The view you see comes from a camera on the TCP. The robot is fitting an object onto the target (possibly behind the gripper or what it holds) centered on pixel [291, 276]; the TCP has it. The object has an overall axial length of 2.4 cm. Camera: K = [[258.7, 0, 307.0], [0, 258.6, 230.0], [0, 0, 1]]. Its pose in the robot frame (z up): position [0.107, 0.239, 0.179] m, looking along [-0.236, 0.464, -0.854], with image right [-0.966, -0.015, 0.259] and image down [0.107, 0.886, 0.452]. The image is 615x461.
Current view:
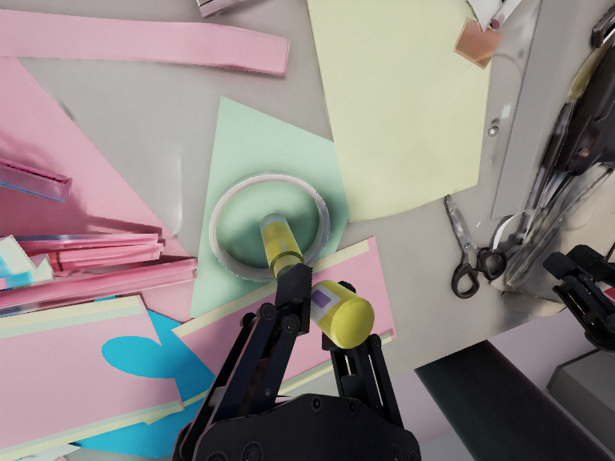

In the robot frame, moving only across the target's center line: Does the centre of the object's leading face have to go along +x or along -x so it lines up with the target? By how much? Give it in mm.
10.5 mm +x

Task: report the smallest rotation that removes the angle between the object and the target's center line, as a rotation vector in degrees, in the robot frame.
[-17, 12, 0]

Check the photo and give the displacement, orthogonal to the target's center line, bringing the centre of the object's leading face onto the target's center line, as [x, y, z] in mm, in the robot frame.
[10.5, 3.0, 0.0]

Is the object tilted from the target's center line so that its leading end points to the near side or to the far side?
Far side
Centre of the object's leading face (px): (324, 301)
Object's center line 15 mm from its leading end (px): (342, 314)
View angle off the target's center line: 39°
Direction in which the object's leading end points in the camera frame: [-0.44, -0.14, 0.89]
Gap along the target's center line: 25.5 mm
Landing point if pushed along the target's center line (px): (309, 269)
